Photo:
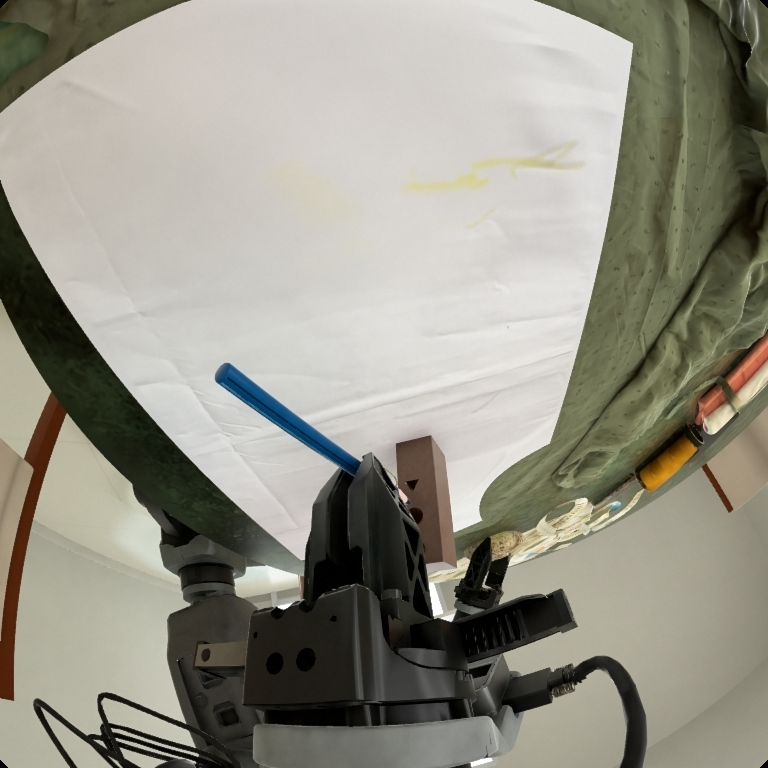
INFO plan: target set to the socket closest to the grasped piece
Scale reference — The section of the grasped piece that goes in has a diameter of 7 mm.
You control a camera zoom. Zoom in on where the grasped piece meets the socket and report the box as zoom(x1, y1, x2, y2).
zoom(360, 460, 460, 560)
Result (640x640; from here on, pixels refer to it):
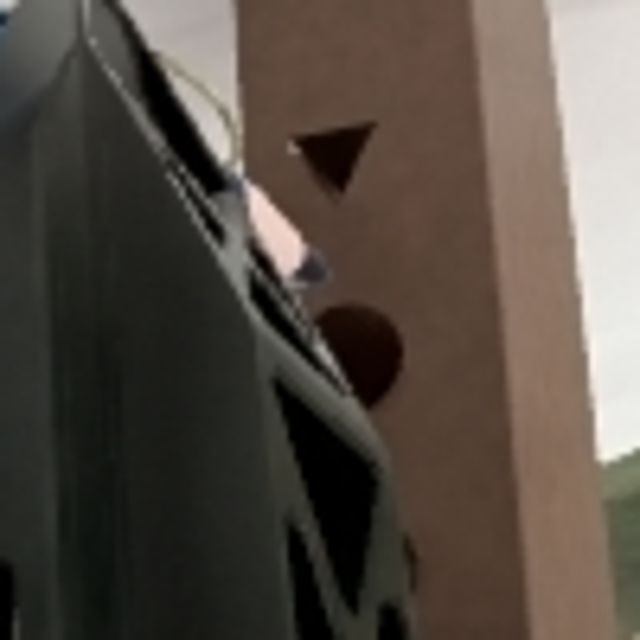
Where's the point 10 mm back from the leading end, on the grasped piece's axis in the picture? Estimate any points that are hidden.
[270, 246]
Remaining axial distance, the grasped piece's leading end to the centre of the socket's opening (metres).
0.0143 m
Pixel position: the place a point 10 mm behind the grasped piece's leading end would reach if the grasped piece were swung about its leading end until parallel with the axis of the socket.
[279, 243]
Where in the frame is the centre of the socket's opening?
[346, 358]
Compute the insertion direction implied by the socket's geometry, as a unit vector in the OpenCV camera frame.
[0.39, 0.55, 0.74]
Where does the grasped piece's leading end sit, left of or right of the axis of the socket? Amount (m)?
Right, 0.0027 m
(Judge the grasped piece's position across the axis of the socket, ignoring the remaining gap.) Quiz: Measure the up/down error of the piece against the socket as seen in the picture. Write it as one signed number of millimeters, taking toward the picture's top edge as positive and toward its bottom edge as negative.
+3.2 mm
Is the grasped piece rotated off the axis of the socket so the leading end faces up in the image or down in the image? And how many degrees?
Up, 1°
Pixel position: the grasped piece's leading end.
[320, 277]
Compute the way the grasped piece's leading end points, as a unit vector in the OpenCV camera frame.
[0.46, 0.52, 0.72]
